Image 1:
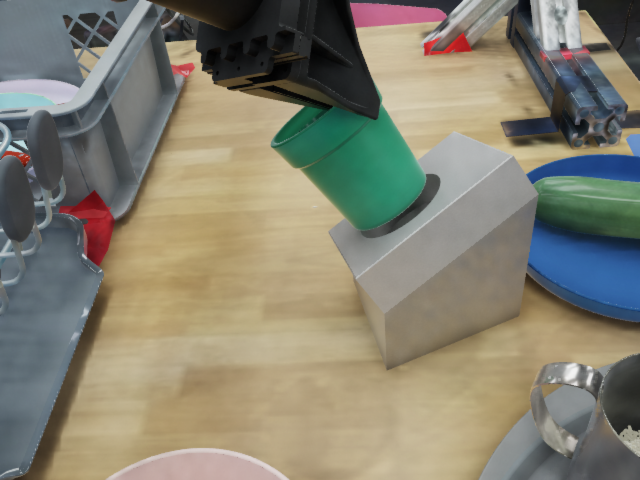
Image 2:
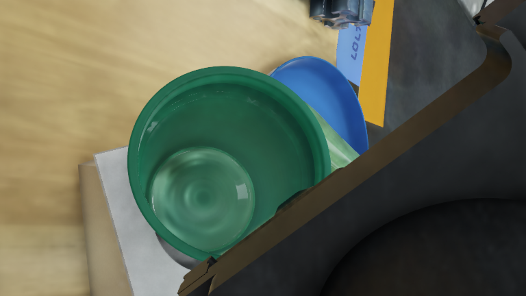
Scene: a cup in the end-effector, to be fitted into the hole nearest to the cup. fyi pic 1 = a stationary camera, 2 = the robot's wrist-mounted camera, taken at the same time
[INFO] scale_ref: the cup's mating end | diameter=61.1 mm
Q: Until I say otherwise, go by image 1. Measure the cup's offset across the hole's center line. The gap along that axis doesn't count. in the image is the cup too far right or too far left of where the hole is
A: too far left
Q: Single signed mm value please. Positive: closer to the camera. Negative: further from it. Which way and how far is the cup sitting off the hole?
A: -8.6
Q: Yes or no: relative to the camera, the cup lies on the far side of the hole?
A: Yes
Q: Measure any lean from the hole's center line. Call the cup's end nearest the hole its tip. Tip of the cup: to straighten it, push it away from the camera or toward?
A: Away
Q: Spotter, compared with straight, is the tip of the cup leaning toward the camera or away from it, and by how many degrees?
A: Toward the camera, 2°
